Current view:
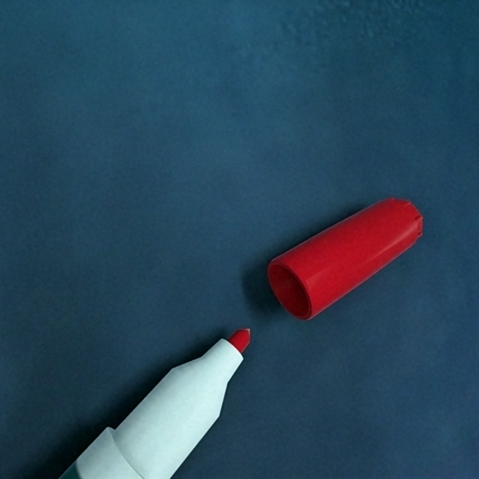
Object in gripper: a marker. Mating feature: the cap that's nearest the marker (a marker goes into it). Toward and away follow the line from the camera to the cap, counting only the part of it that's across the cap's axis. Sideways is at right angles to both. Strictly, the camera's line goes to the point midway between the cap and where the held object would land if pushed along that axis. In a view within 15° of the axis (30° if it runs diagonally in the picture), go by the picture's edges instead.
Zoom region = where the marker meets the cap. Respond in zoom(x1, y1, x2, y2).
zoom(110, 230, 340, 460)
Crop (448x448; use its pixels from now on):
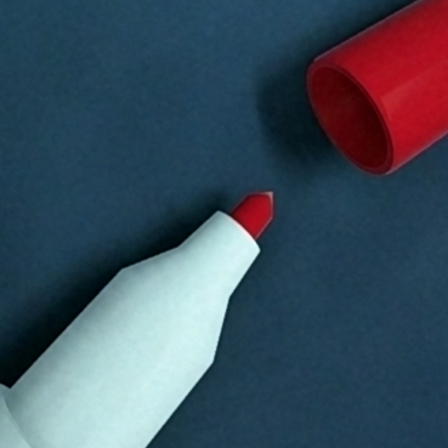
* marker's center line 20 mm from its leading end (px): x=156, y=326
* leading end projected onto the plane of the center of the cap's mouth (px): x=348, y=142
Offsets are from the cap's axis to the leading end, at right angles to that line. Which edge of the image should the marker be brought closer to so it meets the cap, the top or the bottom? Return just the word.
top
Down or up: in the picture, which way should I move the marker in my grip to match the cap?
up
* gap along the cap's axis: 12.3 mm
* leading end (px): x=272, y=191
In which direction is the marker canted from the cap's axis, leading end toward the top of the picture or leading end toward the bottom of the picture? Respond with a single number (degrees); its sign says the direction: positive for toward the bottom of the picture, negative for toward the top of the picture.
-15
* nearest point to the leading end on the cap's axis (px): x=268, y=167
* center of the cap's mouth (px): x=347, y=117
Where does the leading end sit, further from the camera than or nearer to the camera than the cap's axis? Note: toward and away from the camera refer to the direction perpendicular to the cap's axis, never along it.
further
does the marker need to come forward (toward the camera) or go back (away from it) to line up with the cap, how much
forward, 3.8 mm
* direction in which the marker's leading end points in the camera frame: [0.65, -0.62, 0.44]
